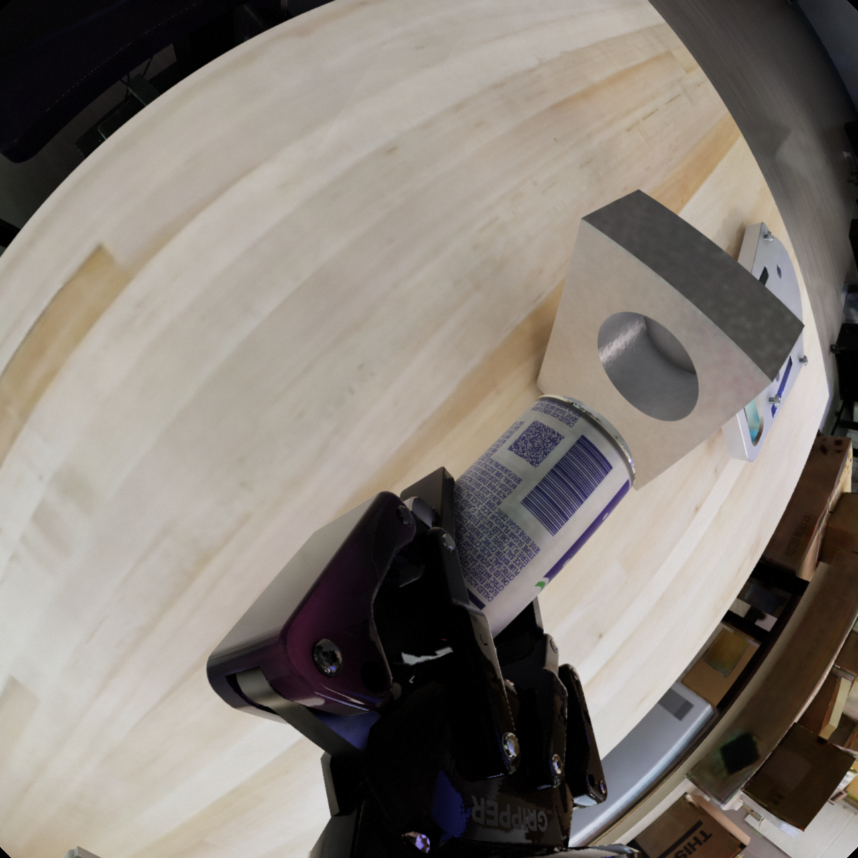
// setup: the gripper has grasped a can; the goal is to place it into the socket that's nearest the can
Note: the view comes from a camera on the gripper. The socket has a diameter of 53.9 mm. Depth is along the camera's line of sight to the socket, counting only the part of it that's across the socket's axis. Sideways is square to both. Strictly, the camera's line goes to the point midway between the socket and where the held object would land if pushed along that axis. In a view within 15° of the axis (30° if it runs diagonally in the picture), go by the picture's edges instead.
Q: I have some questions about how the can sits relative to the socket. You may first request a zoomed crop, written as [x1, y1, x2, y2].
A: [330, 230, 710, 610]
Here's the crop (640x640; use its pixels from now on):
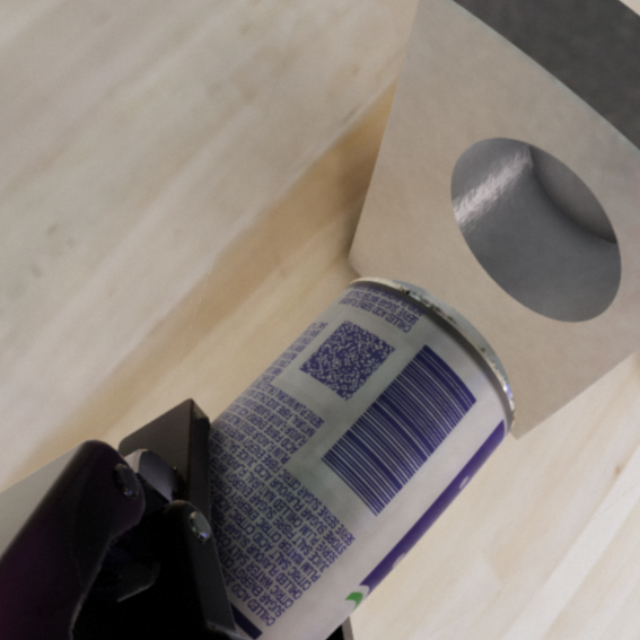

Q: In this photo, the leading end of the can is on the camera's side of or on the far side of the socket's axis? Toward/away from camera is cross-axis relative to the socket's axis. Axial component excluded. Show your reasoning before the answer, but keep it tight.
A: Leading end at (439, 347), socket at (531, 234)
Gap along the axis ≈ 36.1 mm
Pushed straight in, it lands at (524, 267)
Its miss has a component of 26.8 px away from the camera
Scale that way ≈ 2.33 px/mm
Offset = 26.8 / 2.33 = 11.5 mm
Answer: Far side

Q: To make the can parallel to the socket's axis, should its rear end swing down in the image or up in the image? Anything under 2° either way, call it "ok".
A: Up

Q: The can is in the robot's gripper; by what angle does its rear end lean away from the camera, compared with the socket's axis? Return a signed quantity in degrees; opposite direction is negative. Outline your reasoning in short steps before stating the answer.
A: Leading end at (439, 347)
50 mm back along its center line: (299, 498)
If it were straight, that would be at (285, 480)
The difference has a component of 2.9 px away from the camera
At about 0.89 px/mm, that's 2.9 / 0.89 = 3.3 mm
Its rear end leans asin(3.3 / 50) = 4° that way, so its leading end points towards the camera
Answer: +4

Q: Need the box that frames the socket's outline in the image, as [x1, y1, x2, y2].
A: [450, 137, 621, 322]

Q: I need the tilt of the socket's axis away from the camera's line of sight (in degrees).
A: 50°

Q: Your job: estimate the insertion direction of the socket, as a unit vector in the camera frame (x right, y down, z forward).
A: [0.79, -0.58, 0.19]

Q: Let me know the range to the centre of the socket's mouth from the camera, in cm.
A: 18.3 cm
